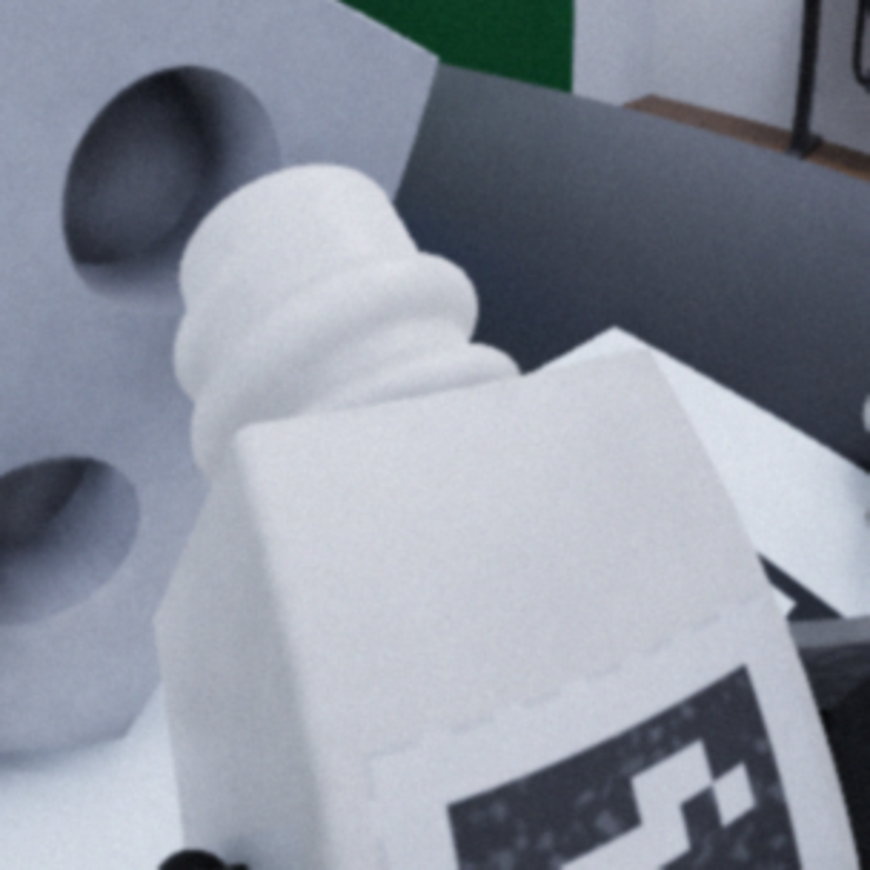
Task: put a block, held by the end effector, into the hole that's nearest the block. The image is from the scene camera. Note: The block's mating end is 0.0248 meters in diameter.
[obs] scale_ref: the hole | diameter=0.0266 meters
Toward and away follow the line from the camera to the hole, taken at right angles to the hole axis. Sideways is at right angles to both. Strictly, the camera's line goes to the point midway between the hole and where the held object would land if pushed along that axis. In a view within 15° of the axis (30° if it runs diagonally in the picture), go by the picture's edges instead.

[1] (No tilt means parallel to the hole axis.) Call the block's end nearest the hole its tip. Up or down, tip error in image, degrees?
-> Up 28°

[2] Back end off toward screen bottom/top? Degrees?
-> Toward screen bottom, 28°

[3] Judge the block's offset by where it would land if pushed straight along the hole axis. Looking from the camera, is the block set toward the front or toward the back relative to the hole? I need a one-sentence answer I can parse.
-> It is set toward the back.

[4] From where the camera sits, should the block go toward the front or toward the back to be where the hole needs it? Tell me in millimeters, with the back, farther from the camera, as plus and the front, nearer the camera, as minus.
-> -2 mm

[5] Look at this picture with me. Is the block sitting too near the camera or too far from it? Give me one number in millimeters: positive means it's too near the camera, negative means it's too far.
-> -2 mm
